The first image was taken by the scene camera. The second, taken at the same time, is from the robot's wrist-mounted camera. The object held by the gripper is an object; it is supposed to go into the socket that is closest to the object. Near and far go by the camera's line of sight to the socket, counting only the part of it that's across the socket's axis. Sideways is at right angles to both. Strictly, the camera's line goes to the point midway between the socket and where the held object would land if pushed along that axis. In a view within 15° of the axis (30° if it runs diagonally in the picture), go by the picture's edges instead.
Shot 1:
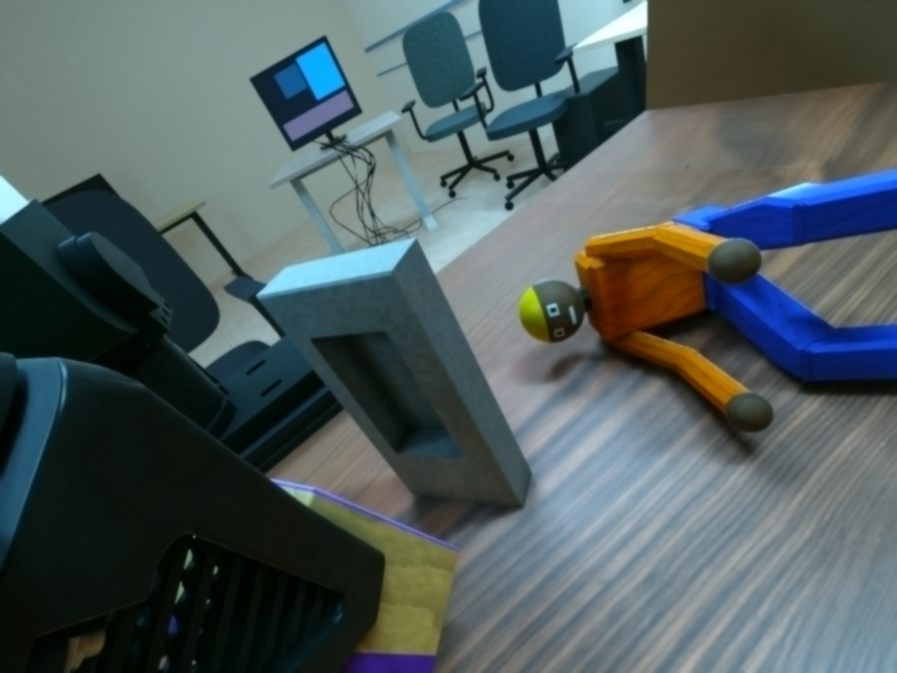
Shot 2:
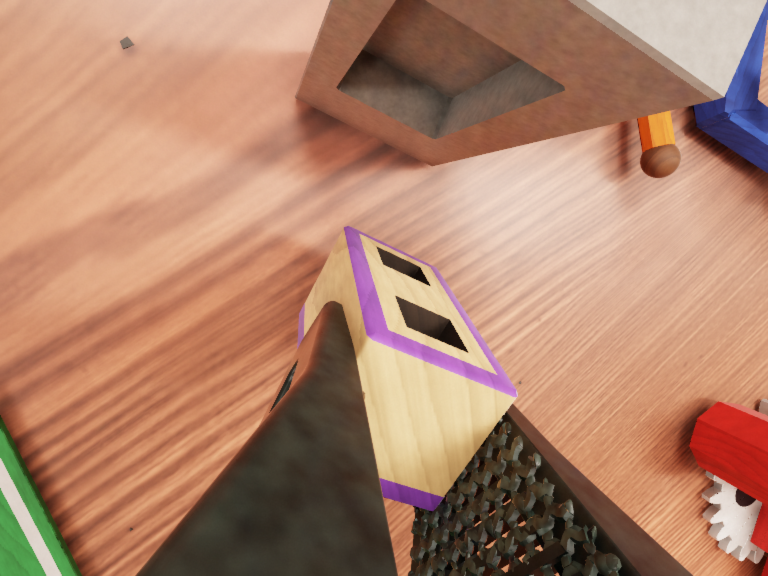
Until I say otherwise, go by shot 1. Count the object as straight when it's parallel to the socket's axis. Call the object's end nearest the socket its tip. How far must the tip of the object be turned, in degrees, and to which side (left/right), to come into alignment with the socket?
9 degrees, right
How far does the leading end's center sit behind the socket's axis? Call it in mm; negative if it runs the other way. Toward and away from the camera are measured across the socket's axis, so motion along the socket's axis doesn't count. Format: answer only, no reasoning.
-14
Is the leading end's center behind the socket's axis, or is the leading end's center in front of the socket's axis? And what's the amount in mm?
14 mm in front
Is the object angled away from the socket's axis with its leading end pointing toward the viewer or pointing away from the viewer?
toward
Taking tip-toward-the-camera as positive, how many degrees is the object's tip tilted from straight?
13 degrees
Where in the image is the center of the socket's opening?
[391, 402]
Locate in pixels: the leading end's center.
[356, 513]
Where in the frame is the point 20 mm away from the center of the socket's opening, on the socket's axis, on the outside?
[365, 449]
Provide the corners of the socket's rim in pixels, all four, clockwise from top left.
[308, 338], [385, 330], [464, 459], [395, 453]
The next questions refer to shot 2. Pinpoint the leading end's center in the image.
[414, 290]
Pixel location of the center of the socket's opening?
[424, 88]
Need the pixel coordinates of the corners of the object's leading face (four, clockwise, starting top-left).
[345, 223], [438, 267], [523, 395], [370, 332]
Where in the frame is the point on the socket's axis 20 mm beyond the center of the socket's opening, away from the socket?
[390, 170]
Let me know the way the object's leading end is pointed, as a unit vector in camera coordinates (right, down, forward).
[0.47, -0.83, -0.30]
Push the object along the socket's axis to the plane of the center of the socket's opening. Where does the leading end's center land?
[488, 113]
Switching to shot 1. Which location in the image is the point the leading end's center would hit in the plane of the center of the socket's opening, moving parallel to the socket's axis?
[419, 391]
